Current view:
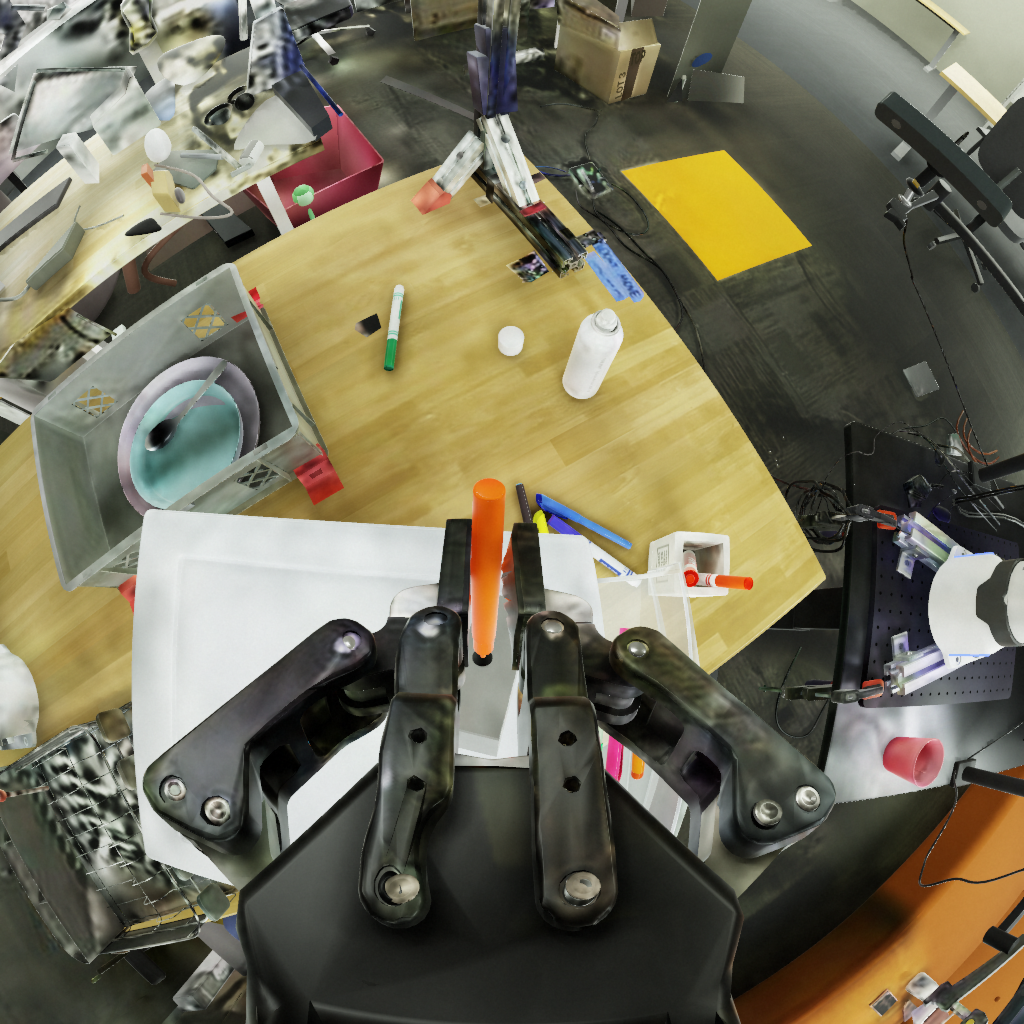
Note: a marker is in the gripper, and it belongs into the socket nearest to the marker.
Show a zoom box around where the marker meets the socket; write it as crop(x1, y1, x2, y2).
crop(420, 630, 540, 750)
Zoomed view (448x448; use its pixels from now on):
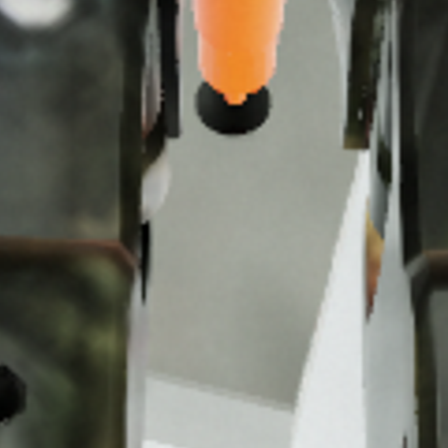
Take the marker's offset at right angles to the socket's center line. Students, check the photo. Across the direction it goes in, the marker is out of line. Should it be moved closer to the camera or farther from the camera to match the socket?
Farther
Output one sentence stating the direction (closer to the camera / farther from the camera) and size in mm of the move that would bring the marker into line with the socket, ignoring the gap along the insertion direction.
Move it 9.4 mm farther from the camera.
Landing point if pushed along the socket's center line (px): (232, 170)
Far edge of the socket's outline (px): (234, 69)
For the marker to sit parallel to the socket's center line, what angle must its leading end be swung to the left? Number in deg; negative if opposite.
0.2
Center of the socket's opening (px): (232, 102)
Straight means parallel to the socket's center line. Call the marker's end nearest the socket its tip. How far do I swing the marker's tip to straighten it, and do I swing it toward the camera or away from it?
4.0°, toward the camera
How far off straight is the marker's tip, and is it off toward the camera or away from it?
4.0°, away from the camera
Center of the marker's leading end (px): (235, 98)
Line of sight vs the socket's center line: 29.1 deg
